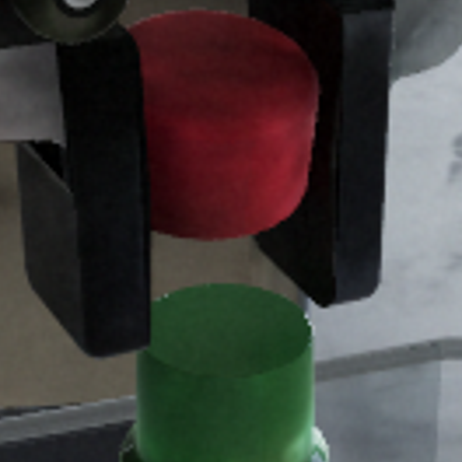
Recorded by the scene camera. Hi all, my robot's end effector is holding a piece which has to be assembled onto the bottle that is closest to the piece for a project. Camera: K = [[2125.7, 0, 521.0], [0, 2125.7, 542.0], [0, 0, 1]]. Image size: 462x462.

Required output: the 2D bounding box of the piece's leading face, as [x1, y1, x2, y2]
[92, 107, 306, 241]
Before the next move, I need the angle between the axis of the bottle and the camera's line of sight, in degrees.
57
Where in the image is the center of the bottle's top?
[224, 328]
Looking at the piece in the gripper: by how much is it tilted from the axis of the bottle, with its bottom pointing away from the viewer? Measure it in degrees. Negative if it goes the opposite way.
9
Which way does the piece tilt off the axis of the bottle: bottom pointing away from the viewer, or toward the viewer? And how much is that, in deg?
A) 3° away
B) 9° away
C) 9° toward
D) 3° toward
B
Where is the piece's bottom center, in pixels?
[200, 172]
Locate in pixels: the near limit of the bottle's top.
[225, 378]
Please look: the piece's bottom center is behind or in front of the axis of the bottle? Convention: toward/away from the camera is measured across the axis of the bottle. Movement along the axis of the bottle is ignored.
in front
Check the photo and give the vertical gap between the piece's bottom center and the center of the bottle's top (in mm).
22.2
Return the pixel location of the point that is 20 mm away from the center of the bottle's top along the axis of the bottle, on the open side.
[224, 179]
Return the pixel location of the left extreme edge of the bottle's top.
[134, 327]
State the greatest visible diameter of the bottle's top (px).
177
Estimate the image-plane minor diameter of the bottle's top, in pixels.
95
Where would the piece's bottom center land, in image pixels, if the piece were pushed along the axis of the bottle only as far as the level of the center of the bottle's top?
[201, 339]
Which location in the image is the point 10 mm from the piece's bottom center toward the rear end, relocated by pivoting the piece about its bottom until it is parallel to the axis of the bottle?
[200, 90]
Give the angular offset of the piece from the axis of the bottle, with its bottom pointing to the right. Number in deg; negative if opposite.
-3
